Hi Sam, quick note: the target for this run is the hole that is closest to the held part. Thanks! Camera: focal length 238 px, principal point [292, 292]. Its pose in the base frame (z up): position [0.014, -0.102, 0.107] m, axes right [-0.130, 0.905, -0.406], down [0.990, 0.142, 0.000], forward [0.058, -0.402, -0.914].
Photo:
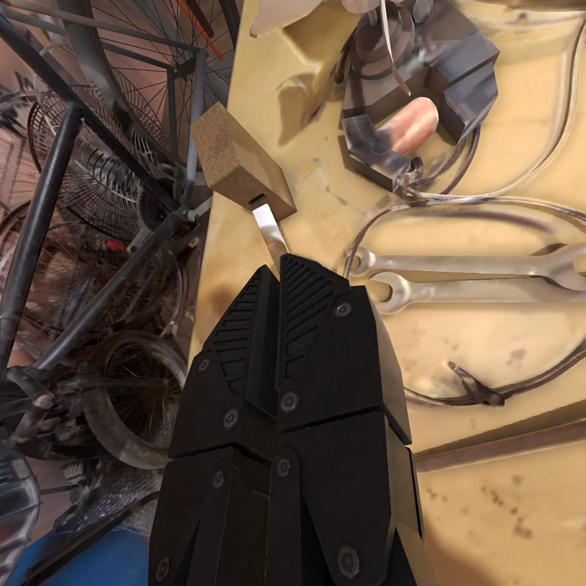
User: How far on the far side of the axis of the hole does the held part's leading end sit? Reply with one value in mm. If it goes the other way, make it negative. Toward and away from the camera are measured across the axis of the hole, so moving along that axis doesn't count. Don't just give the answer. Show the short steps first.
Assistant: Leading end at [260, 208], hole at [257, 199]
Gap along the axis ≈ 7.2 mm
Pushed straight in, it lands at [256, 197]
Its miss has a component of 2.4 px toward the camera
Scale that way ≈ 1.0 px/mm
Offset = 2.4 / 1.0 = 2.4 mm
Final answer: -2.4

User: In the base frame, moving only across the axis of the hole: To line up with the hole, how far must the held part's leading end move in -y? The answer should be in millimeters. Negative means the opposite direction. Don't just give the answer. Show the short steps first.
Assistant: Move right ≈ 0.0 mm, along [-0.44, 0.80, -0.40]
Move away from the camera ≈ 2.4 mm, along [0.19, -0.35, -0.92]
y: 0.0 × 0.8 + 2.4 × -0.35 = -0.8 mm
Final answer: +0.8

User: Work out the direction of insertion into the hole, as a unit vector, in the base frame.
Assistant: [-0.88, -0.48, 0.00]

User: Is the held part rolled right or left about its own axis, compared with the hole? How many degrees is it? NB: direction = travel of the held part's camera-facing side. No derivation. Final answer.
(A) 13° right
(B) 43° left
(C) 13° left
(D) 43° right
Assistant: A

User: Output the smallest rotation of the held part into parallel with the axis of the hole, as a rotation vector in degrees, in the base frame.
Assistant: [1, -2, -4]

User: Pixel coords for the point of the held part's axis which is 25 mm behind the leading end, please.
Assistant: [277, 249]

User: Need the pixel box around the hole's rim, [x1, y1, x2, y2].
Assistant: [247, 192, 267, 206]

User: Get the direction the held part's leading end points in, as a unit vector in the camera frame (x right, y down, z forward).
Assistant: [-0.39, -0.91, 0.13]

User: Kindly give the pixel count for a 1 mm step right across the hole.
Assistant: 1.8

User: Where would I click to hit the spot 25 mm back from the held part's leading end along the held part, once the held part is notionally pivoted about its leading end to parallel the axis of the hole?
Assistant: [274, 250]

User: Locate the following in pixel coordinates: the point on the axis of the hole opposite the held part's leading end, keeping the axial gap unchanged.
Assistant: [261, 211]
